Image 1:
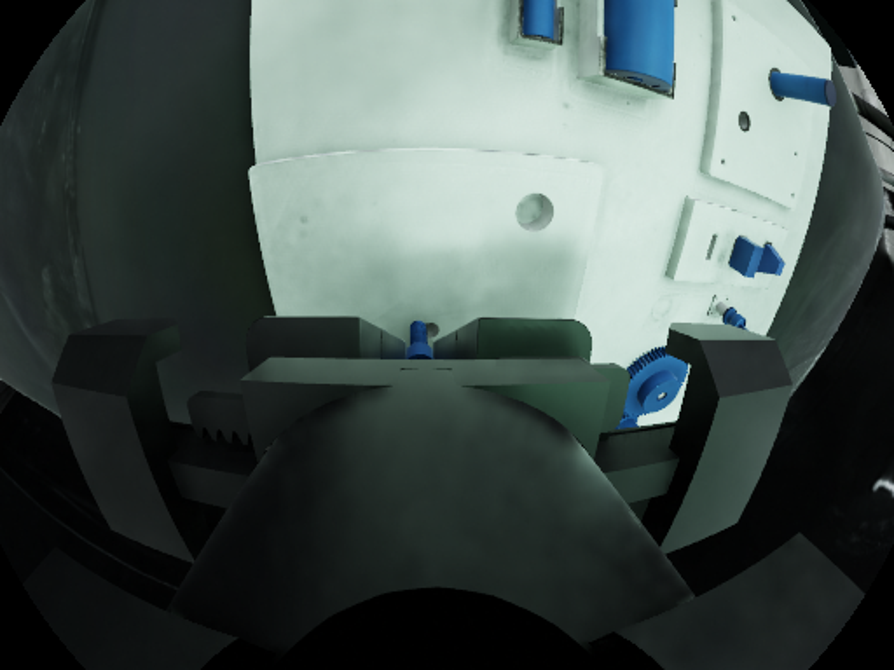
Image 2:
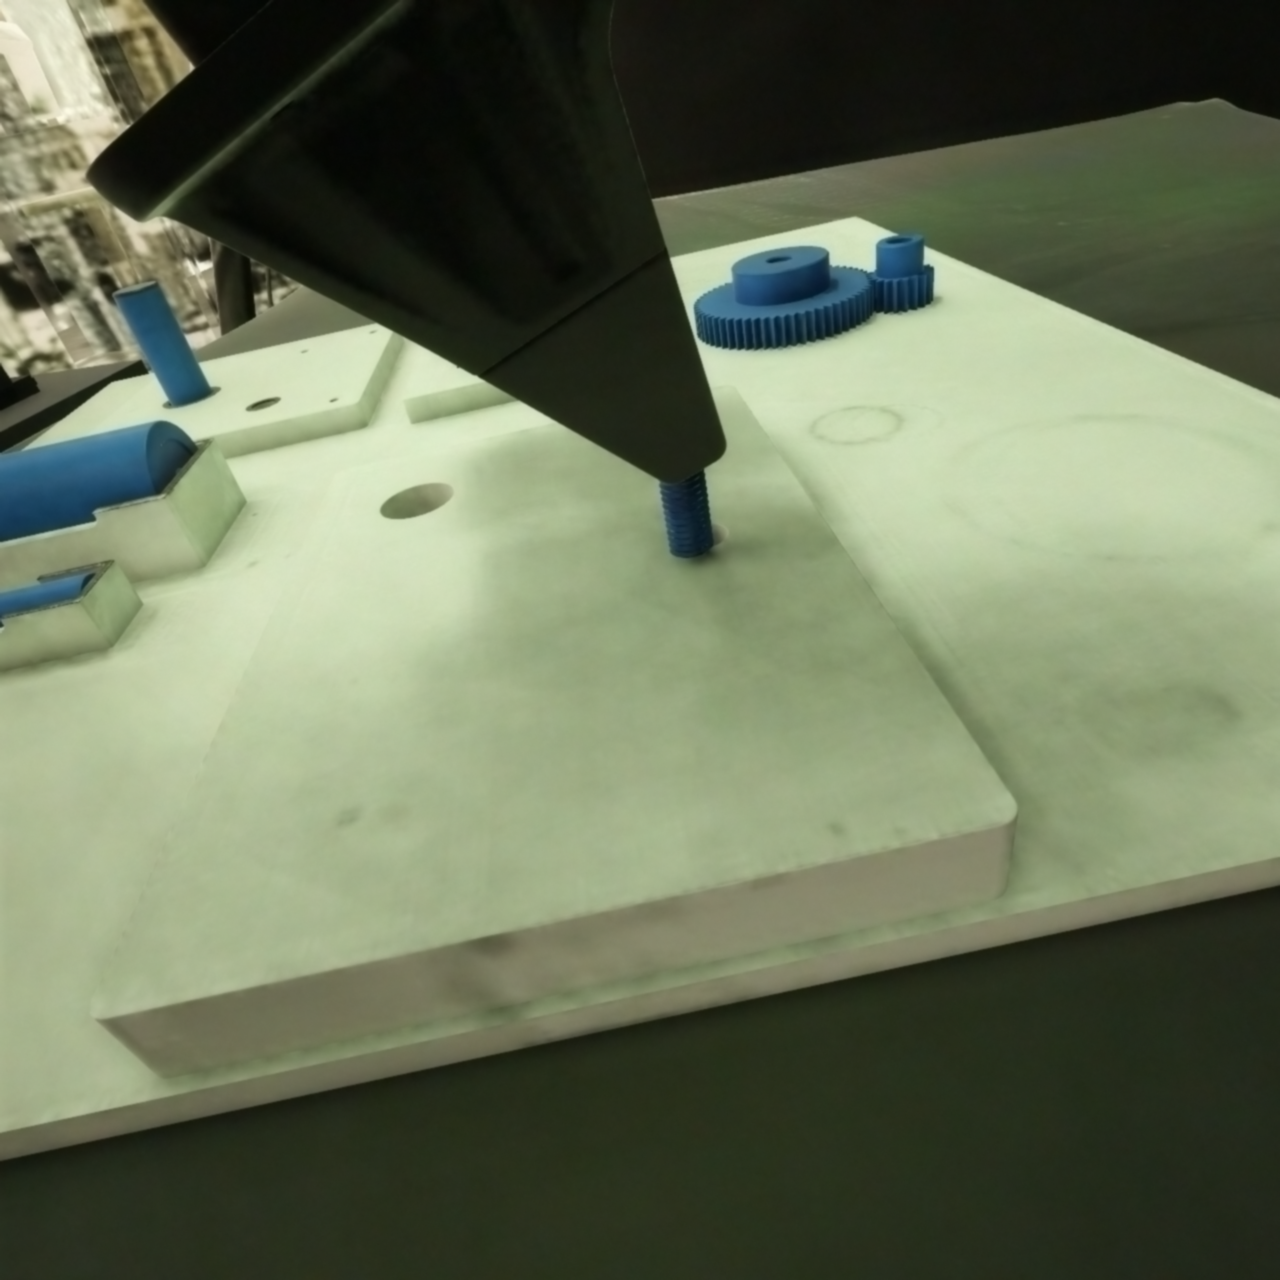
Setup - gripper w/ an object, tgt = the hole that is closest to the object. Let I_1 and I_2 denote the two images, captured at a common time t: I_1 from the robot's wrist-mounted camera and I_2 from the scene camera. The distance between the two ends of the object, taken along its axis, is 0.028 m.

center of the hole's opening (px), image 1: [430, 330]
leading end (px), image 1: [418, 327]
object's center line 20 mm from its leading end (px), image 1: [419, 353]
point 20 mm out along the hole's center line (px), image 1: [432, 356]
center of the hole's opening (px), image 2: [703, 535]
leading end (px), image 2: [691, 546]
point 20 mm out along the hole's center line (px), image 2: [688, 432]
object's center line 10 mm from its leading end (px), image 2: [684, 495]
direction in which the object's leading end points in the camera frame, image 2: [0.16, 0.80, 0.58]
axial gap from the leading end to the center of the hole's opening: 1.5 mm
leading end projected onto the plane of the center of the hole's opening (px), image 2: [692, 553]
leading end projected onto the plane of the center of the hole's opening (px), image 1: [418, 325]
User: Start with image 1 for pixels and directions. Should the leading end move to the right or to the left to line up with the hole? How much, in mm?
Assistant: right, 5.6 mm
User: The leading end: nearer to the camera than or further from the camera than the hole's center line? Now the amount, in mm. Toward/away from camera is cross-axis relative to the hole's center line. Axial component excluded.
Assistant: nearer, 3.3 mm
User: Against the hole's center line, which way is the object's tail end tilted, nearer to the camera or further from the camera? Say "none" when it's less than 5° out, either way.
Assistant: none
